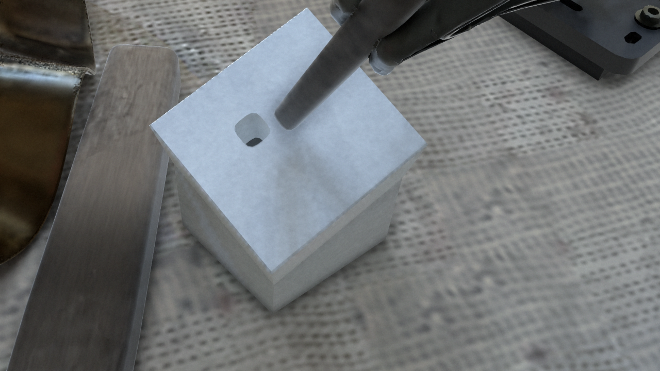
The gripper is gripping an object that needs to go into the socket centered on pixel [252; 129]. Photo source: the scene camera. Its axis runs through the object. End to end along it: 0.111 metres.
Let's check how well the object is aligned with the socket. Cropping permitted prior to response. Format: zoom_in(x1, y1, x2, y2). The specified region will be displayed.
zoom_in(190, 30, 370, 210)
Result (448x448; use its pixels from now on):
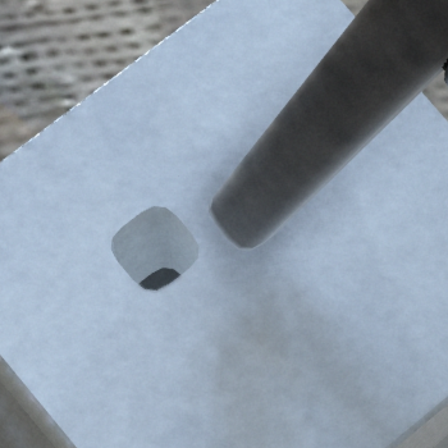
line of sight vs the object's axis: 18.1°
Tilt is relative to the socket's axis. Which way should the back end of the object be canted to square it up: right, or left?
It should be canted left.
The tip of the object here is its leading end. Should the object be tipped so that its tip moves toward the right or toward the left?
Its tip should move toward the right.
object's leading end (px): (245, 214)
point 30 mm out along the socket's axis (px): (141, 157)
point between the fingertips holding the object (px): (418, 18)
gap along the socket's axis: 10 mm
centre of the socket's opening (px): (155, 248)
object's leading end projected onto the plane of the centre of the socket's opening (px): (244, 241)
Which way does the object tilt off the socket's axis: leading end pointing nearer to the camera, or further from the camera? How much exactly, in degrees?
4.8° further
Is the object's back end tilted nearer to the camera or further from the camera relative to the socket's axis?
nearer
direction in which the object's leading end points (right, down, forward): [-0.27, 0.13, 0.95]
